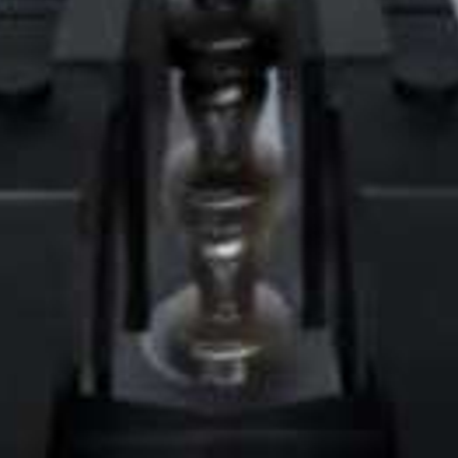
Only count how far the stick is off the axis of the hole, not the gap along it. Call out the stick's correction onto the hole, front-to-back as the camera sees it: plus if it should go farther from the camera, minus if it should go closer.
+5 mm

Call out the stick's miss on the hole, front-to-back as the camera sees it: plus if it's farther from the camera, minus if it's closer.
-5 mm

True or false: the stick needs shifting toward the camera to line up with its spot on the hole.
False

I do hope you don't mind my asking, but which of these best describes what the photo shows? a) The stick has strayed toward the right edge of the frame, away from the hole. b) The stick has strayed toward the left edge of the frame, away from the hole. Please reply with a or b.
a

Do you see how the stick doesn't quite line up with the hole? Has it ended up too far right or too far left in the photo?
It's ended up too far right.

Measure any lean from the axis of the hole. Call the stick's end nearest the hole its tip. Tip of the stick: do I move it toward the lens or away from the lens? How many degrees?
Away from the lens, 5°
